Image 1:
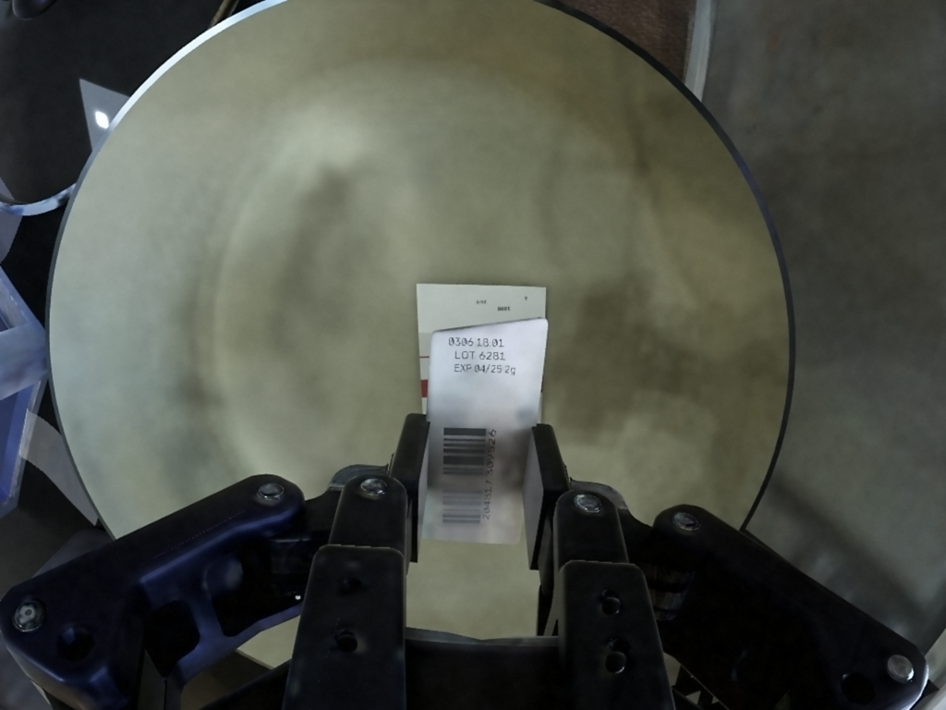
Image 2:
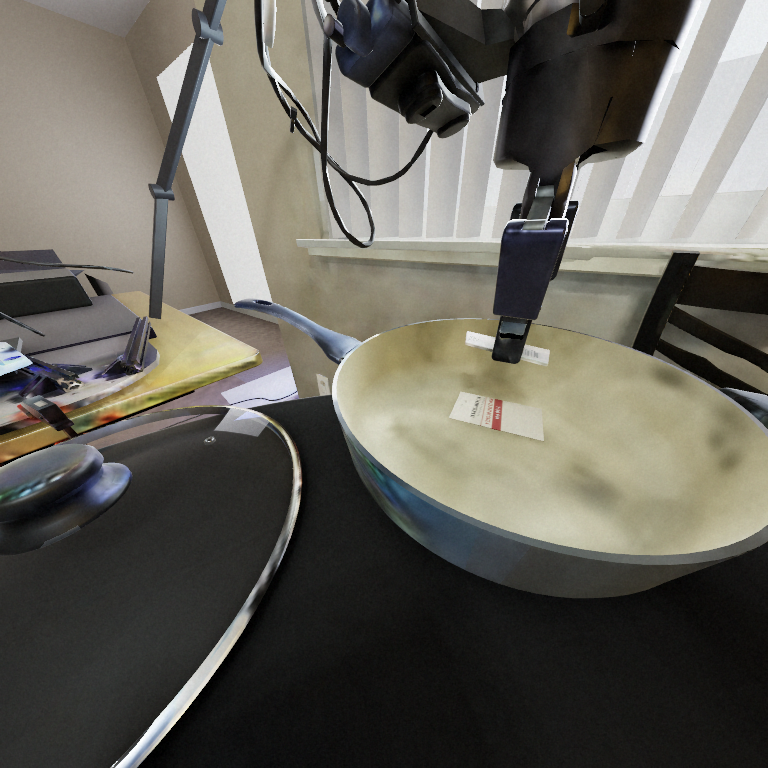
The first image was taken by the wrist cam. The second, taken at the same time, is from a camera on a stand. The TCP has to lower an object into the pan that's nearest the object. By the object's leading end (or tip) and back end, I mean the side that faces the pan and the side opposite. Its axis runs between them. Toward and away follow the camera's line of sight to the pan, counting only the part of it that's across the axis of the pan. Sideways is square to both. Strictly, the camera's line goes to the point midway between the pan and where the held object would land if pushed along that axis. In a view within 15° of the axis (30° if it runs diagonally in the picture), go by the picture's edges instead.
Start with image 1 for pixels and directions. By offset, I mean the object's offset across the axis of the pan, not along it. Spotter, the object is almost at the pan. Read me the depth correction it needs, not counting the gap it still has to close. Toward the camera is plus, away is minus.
-9.6 mm
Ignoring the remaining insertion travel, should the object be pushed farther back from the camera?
Yes.
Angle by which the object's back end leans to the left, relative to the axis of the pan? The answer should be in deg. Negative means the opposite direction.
-1
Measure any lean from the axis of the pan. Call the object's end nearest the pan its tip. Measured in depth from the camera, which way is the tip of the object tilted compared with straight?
Toward the camera
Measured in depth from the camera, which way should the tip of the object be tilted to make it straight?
Away from the camera
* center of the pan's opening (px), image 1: (378, 443)
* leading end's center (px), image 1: (476, 441)
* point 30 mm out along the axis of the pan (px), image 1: (357, 498)
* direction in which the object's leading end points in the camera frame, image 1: [-0.02, -0.35, 0.94]
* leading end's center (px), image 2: (503, 348)
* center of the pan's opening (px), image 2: (504, 371)
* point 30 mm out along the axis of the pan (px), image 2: (513, 335)
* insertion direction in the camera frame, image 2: [0.03, 0.85, 0.53]
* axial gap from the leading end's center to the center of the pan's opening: 7.3 mm
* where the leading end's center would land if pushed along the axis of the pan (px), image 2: (501, 356)
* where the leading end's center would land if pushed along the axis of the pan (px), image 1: (476, 430)
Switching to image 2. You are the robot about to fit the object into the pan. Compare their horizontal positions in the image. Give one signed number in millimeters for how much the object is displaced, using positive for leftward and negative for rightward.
+5.0 mm
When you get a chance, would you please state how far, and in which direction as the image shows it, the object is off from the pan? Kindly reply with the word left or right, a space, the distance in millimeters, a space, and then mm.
left 5.0 mm
